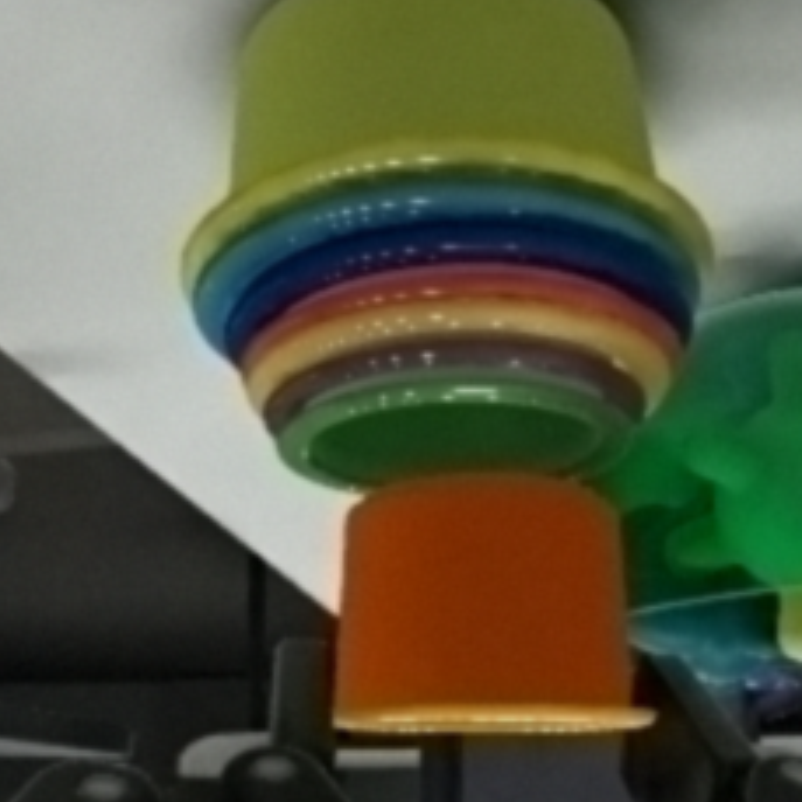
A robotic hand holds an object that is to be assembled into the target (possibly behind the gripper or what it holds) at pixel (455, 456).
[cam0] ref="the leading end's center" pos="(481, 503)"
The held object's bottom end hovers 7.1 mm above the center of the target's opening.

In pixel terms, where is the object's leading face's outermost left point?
(352, 505)
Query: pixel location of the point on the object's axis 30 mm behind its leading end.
(482, 700)
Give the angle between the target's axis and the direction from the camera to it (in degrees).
72.3°
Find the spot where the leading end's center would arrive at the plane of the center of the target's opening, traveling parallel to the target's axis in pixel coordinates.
(479, 459)
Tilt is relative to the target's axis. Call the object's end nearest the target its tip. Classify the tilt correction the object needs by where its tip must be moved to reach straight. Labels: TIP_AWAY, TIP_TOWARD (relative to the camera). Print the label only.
TIP_AWAY
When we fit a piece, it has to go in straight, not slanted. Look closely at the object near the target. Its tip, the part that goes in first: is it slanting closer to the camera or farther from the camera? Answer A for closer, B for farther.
A
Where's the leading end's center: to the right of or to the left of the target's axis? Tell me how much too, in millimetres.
right, 3.7 mm
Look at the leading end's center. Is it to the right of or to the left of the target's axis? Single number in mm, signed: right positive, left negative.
3.7
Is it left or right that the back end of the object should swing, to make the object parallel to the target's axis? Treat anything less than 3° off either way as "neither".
neither
